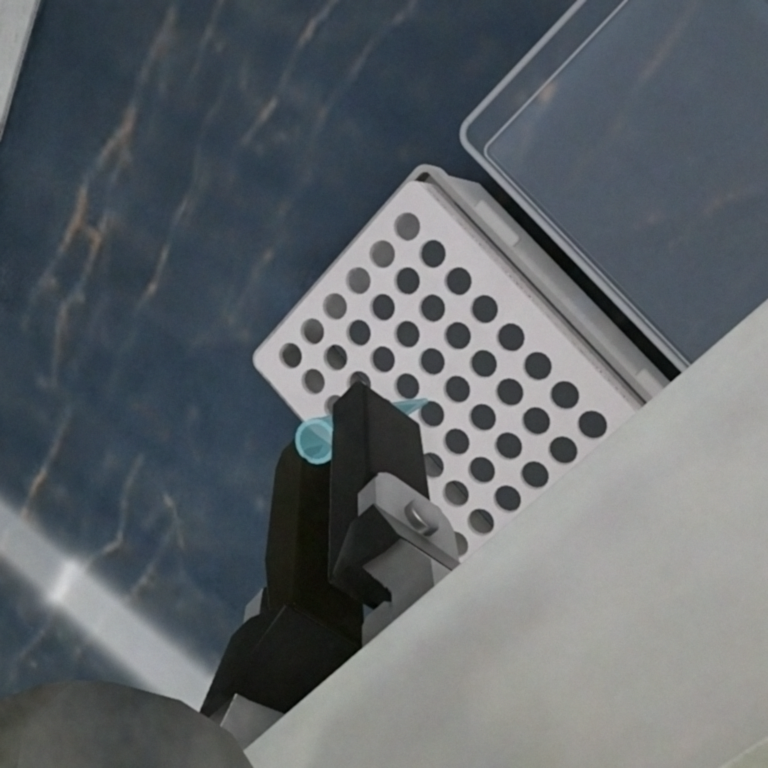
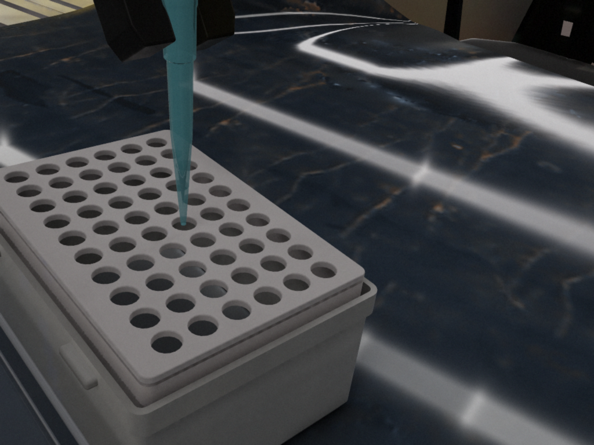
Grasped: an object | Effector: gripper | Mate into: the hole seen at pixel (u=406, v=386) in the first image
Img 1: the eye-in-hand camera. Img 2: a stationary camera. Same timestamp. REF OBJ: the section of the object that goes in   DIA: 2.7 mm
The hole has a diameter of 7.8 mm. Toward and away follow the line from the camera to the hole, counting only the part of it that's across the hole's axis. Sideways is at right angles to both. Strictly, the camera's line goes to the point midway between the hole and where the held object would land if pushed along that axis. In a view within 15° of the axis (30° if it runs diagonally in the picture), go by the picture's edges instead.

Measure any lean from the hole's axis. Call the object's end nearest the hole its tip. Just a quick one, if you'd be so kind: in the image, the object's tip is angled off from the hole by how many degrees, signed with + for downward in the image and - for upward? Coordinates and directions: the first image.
+1.9°
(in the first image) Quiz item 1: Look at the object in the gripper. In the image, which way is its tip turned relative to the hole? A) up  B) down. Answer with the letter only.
B
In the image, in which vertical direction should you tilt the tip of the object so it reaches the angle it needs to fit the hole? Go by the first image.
Up
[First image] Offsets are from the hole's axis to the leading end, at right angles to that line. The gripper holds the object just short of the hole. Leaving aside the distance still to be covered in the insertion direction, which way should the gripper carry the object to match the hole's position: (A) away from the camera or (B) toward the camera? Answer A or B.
A
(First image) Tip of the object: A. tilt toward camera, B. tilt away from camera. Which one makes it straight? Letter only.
A
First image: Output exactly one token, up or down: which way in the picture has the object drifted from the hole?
down
